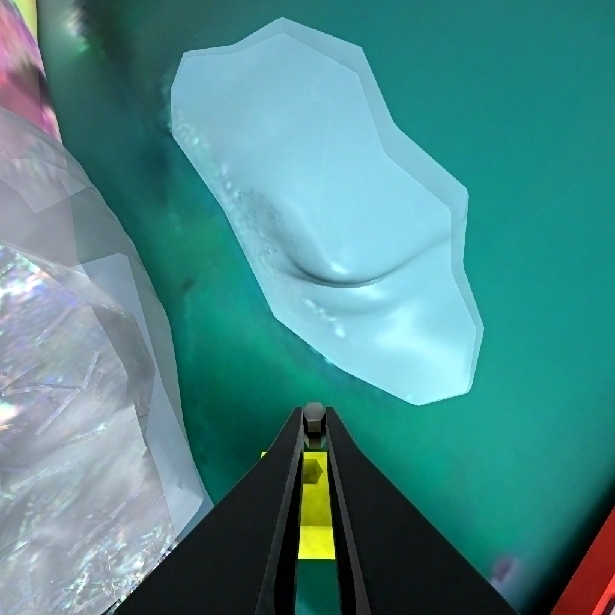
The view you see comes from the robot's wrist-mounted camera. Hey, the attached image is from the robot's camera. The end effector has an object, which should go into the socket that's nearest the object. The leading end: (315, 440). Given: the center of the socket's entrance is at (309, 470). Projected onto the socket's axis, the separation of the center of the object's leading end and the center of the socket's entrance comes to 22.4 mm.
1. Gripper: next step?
Tilt the object's back end 5.1° farther from the camera, pivoting on its leading end. Shift the object 3 mm left. Then guide it straight in.
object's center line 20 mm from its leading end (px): (314, 410)
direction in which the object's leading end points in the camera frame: [0.04, 0.86, 0.51]
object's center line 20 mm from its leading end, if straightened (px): (314, 406)
